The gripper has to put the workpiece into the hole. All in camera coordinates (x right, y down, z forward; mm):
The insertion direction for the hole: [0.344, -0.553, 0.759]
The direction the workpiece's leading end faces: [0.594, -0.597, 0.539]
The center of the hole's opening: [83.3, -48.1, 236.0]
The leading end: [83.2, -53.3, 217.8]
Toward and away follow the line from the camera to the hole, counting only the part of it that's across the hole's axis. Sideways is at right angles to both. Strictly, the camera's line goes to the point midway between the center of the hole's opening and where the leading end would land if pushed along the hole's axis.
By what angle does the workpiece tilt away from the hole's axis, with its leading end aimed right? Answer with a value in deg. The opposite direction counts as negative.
17
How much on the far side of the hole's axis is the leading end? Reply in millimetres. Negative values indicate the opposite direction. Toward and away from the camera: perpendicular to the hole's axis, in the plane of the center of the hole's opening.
-14.6
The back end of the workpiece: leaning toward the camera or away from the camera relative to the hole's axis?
away
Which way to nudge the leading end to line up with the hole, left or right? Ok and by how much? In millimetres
4.7 mm left
